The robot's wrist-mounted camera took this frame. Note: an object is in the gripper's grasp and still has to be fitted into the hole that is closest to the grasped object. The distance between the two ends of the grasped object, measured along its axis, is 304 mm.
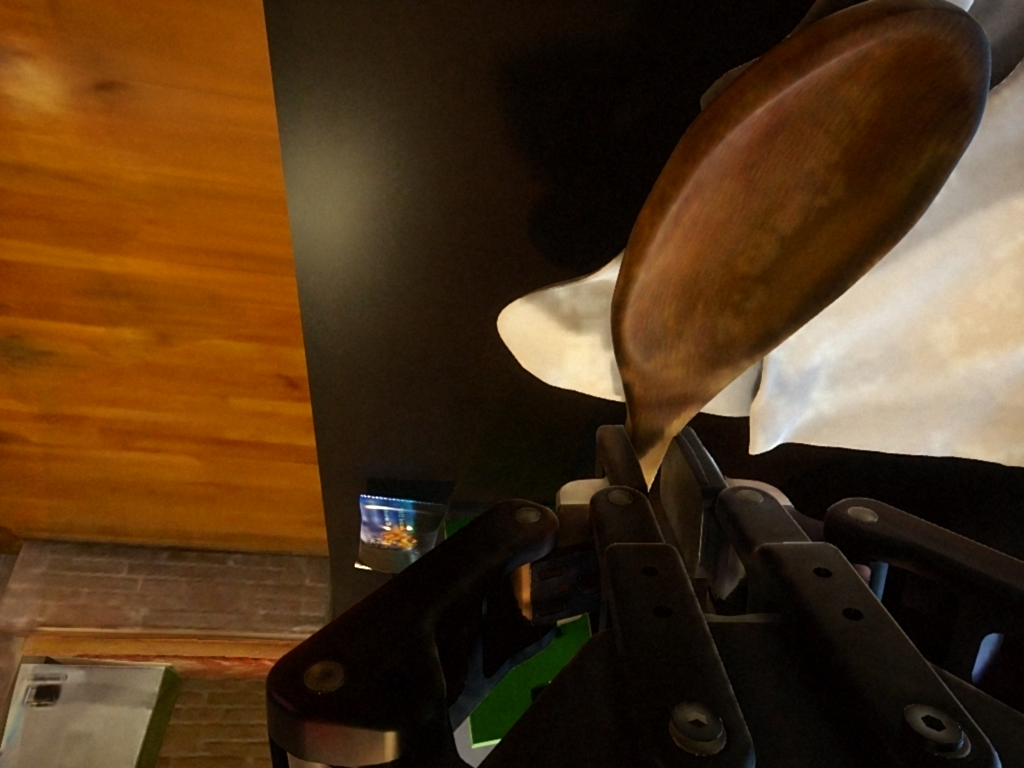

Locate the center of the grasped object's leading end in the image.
(557, 617)

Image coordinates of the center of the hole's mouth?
(543, 630)

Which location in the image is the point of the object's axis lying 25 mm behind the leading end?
(563, 605)

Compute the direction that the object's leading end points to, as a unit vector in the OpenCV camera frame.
[-0.06, 0.53, 0.84]

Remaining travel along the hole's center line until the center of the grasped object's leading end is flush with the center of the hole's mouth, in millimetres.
Unclear from nearly end-on: about 0 to 18 mm. A look from the side would settle it.

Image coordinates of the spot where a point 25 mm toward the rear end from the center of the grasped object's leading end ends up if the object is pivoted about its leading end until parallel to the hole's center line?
(564, 605)

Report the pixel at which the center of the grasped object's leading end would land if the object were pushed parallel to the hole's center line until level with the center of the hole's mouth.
(556, 620)

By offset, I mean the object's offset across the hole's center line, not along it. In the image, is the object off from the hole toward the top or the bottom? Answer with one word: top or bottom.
top

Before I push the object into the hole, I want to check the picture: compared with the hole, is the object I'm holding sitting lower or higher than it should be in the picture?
higher

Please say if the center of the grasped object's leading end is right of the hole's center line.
yes

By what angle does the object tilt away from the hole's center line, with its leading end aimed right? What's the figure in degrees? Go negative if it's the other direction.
1

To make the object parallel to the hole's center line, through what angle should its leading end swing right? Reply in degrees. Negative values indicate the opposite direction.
-1
